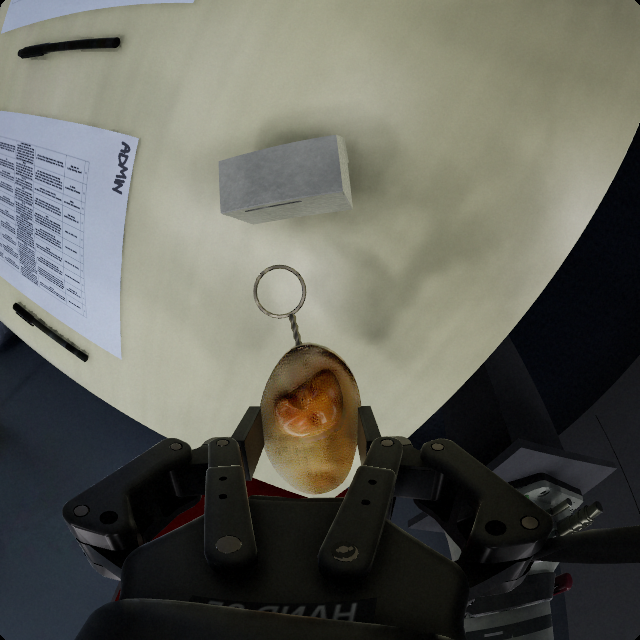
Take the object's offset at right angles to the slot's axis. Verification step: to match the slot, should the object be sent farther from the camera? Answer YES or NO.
NO

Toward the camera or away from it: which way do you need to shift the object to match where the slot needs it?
Toward

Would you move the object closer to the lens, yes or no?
Yes
